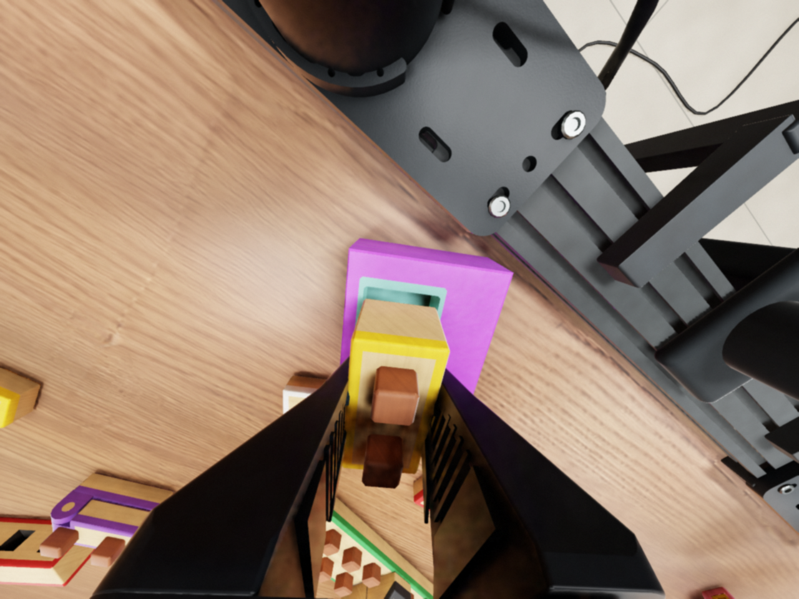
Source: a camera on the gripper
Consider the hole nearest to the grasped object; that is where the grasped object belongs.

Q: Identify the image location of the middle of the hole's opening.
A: [392, 353]
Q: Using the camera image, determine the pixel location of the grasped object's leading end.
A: [391, 361]
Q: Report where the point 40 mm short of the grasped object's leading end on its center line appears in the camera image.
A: [387, 438]
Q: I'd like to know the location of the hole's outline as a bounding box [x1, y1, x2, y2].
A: [352, 285, 440, 407]
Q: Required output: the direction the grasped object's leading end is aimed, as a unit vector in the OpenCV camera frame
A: [0.00, -0.40, 0.91]
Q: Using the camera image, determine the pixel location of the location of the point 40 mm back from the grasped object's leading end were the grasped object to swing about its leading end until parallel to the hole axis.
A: [388, 435]
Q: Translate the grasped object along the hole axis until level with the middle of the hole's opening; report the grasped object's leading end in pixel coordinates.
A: [391, 351]
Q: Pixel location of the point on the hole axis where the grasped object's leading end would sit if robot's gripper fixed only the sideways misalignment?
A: [392, 362]
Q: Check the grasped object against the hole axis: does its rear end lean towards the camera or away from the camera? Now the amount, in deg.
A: Away, 2.4 degrees
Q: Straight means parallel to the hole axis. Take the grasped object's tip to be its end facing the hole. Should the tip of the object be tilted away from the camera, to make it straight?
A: Yes
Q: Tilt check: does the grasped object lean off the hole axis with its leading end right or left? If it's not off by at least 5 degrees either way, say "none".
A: none
